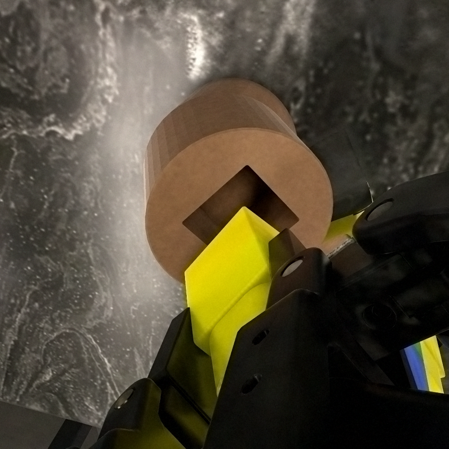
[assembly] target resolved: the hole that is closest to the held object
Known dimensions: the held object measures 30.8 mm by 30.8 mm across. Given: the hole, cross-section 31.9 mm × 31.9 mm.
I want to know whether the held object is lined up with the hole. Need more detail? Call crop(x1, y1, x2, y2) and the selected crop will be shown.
crop(90, 90, 330, 330)
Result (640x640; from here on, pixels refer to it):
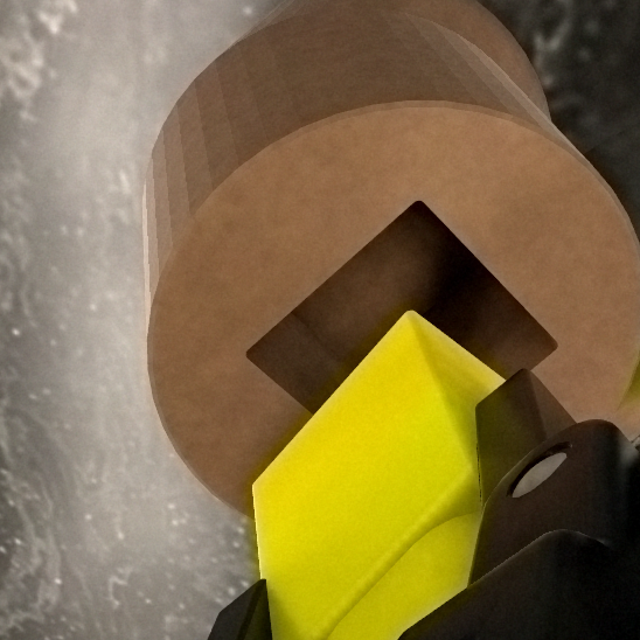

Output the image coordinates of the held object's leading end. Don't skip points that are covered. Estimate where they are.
[419, 463]

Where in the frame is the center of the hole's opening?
[405, 349]

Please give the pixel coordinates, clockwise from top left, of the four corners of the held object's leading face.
[409, 306], [586, 440], [429, 602], [249, 486]

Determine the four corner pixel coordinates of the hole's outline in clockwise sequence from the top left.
[242, 354], [419, 197], [560, 345], [393, 483]

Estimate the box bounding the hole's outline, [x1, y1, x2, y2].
[242, 197, 560, 483]

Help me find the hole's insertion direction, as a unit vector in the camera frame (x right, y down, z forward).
[-0.17, -0.49, 0.86]

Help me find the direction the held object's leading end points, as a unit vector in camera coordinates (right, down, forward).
[-0.13, -0.42, 0.90]

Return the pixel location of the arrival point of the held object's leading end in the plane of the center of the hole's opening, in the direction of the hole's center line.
[391, 386]

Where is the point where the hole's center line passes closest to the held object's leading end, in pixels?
[436, 424]

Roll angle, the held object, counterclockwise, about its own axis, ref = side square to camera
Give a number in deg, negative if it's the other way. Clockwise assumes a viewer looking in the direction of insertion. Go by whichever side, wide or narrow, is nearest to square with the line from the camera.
32

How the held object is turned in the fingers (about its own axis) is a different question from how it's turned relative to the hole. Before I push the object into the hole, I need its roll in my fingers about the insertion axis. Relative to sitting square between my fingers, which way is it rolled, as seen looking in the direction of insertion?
Counterclockwise

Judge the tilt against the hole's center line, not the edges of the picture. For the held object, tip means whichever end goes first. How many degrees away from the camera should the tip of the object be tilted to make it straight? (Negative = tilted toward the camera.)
-5°

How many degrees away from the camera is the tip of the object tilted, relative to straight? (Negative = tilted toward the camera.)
5°

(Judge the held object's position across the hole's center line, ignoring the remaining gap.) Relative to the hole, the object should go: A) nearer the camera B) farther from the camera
A

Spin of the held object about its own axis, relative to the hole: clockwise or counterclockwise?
Counterclockwise

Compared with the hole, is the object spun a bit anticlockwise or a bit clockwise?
anticlockwise

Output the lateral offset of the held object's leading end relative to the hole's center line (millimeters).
6
